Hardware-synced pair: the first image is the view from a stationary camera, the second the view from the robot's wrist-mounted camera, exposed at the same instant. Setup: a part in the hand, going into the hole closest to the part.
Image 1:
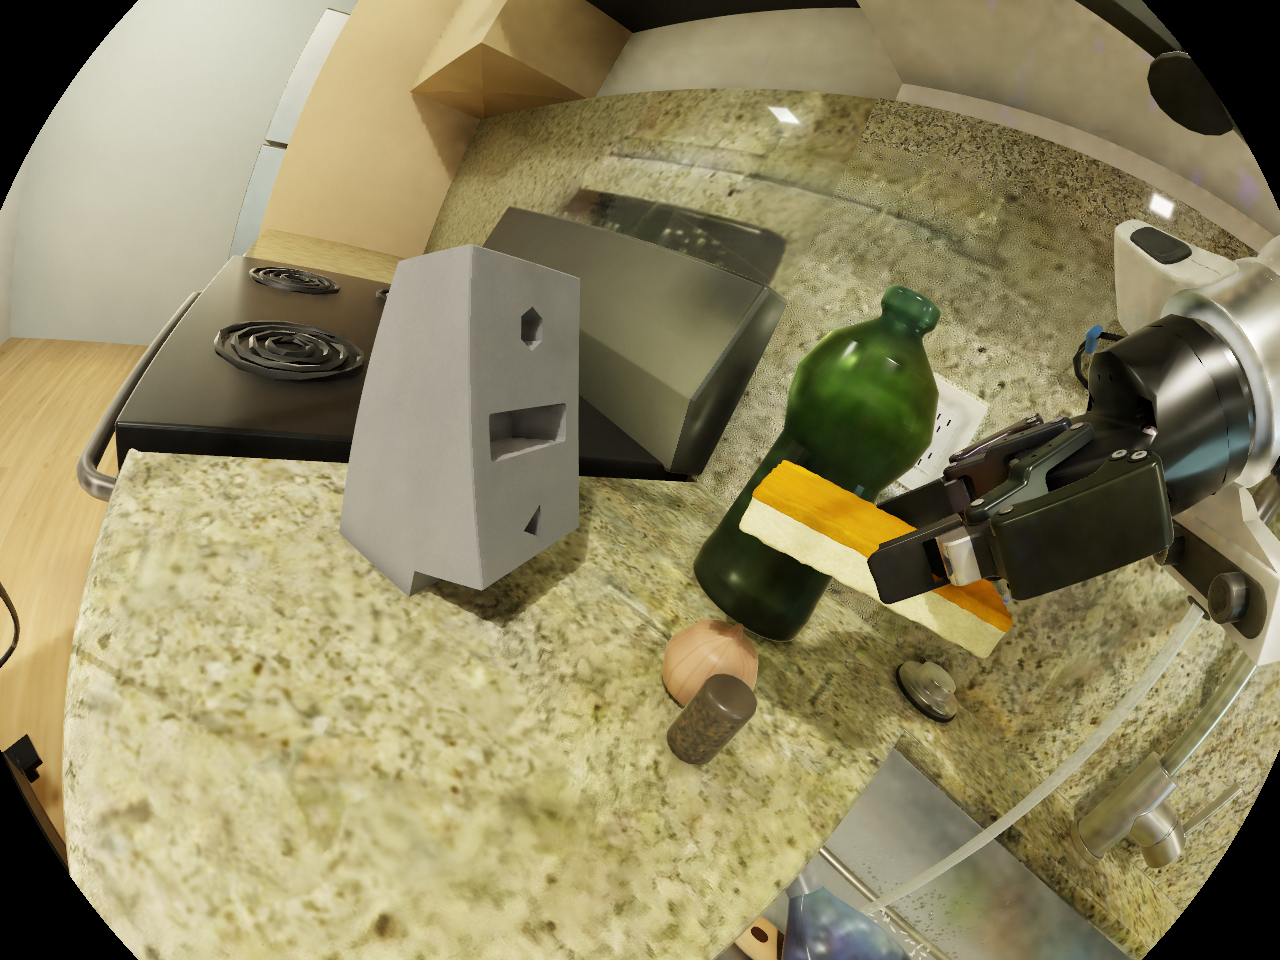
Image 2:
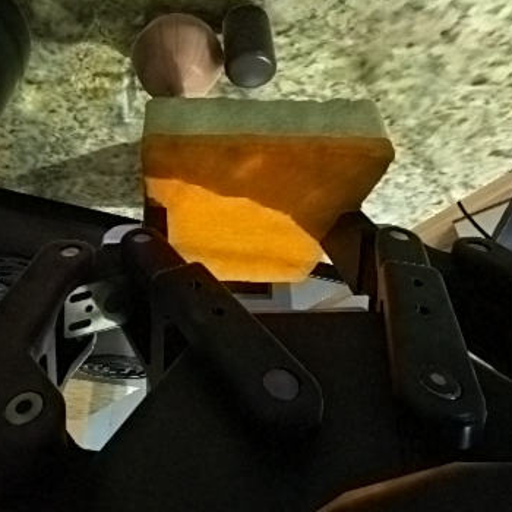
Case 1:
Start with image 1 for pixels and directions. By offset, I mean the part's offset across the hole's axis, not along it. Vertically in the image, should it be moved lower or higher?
Higher

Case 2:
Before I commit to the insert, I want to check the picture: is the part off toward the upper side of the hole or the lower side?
It's off toward the lower side in the picture.

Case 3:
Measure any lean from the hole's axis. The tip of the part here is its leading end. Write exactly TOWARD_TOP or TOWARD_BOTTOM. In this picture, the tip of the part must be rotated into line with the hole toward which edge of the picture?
TOWARD_BOTTOM

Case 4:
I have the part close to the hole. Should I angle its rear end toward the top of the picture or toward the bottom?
Top

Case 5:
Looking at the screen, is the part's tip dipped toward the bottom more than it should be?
No

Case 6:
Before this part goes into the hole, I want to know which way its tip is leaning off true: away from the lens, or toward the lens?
Away from the lens

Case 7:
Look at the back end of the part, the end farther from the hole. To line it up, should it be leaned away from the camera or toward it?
Away

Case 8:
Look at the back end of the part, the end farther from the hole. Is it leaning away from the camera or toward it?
Toward it

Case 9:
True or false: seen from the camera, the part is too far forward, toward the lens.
True
